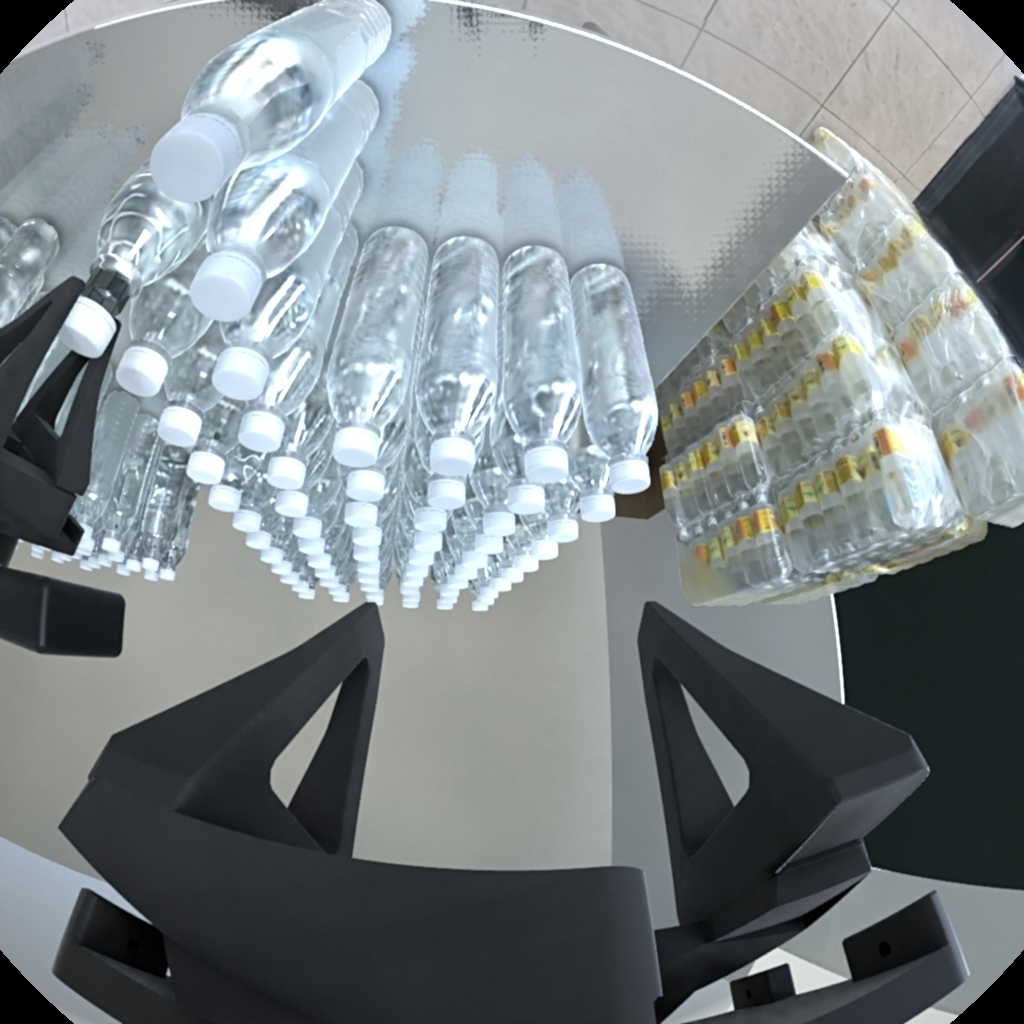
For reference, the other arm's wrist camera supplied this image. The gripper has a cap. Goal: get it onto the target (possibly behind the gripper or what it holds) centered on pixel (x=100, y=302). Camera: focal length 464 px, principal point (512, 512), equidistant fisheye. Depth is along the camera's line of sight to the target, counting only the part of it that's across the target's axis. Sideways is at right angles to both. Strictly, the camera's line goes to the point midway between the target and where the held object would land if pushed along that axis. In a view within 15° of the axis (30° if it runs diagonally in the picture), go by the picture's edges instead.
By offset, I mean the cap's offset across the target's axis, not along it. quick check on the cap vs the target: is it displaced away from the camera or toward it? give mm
away from the camera, 1.6 mm
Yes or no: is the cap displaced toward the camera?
No
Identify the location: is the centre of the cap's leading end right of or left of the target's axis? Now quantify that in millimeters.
Left, 0.4 mm
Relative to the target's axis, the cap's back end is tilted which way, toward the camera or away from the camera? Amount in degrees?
Away, 11.9°
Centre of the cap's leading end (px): (92, 314)
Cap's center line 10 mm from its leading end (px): (80, 333)
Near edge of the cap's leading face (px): (98, 303)
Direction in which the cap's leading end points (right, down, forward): [0.19, -0.93, 0.30]
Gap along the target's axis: 6.6 mm
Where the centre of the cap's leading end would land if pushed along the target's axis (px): (98, 303)
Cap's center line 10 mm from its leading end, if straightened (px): (82, 332)
